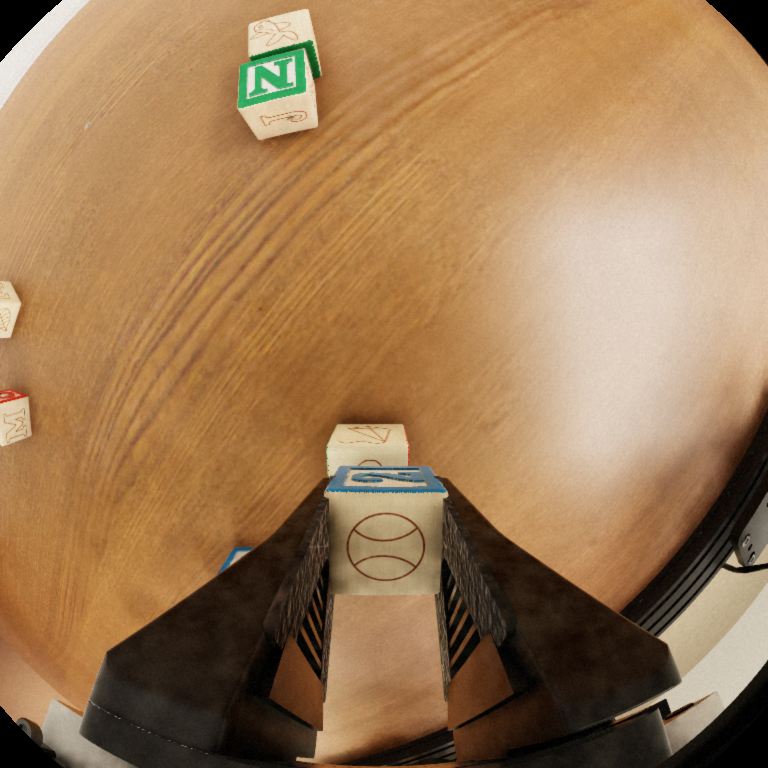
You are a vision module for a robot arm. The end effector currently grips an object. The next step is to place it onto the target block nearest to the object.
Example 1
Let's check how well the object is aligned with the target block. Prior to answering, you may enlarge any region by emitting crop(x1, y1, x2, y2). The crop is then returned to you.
crop(240, 400, 480, 640)
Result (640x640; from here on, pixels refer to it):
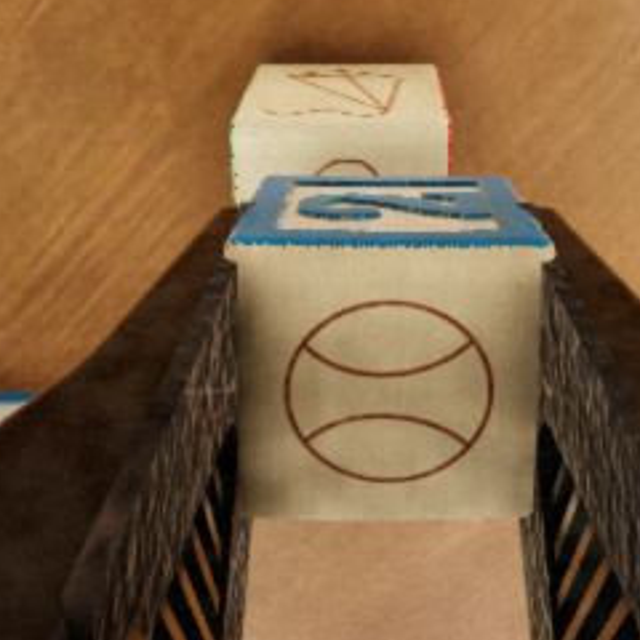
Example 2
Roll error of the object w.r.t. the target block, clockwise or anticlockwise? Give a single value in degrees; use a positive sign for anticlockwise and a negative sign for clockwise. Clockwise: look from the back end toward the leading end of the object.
-1
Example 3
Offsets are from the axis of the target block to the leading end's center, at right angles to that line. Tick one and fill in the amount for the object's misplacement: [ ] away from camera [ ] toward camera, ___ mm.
Away from camera, 2 mm
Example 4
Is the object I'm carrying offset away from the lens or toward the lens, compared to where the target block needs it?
It's offset away from the lens.
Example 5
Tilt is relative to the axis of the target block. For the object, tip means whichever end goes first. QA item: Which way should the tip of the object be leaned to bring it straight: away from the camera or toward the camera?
The tip should be leaned 10° toward the camera.
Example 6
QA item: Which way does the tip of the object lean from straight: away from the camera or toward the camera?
The tip leans 10° away from the camera.
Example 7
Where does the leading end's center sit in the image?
(383,291)
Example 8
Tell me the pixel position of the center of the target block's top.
(341,225)
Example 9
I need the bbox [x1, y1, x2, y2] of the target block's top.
[226, 121, 452, 316]
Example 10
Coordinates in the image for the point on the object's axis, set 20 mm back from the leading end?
(386,354)
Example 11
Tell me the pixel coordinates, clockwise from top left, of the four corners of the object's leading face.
(260,171), (509,173), (500,397), (264,397)
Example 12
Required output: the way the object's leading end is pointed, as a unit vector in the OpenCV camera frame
[-0.02, 0.03, 1.00]
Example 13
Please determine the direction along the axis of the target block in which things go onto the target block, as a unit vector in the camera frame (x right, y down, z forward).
[-0.01, -0.15, 0.99]
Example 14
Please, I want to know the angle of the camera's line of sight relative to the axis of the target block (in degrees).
26
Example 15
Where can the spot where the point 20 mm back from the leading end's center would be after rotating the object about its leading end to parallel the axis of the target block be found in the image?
(385,383)
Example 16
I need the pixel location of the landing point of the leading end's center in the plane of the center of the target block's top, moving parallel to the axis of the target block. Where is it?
(383,238)
